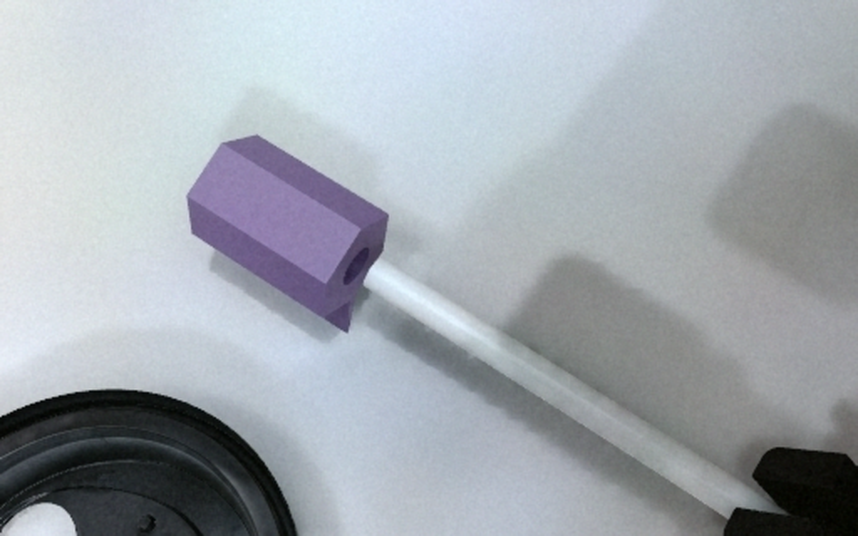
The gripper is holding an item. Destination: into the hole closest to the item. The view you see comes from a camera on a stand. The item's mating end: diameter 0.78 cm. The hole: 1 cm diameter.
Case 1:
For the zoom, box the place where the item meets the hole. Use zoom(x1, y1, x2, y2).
zoom(320, 210, 490, 380)
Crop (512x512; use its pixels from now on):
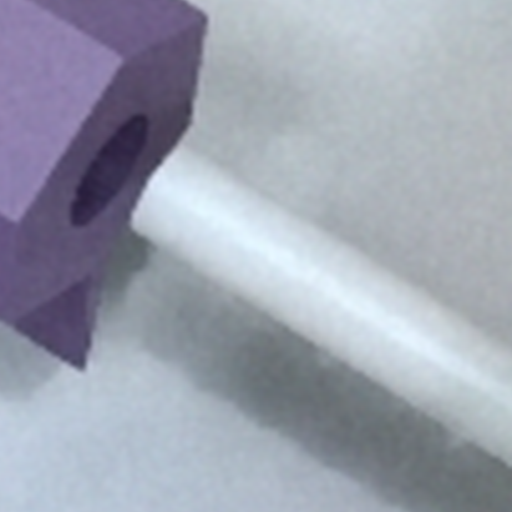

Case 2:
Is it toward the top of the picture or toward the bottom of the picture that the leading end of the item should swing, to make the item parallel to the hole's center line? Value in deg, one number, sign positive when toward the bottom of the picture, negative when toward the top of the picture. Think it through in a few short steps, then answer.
Leading end at [159, 186]
20 mm back along its center line: [386, 330]
If it were straight, that would be at [387, 327]
The difference has a component of 3.5 px toward the bottom of the picture
At about 13.81 px/mm, that's 3.5 / 13.81 = 0.3 mm
Its rear end leans asin(0.3 / 20) = 1° that way, so its leading end points toward the top of the picture
So: 1
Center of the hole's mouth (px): [110, 170]
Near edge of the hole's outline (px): [93, 159]
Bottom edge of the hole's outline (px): [74, 226]
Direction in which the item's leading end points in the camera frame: [-0.83, -0.52, 0.19]
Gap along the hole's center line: 4.3 mm
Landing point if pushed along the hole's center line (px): [112, 157]
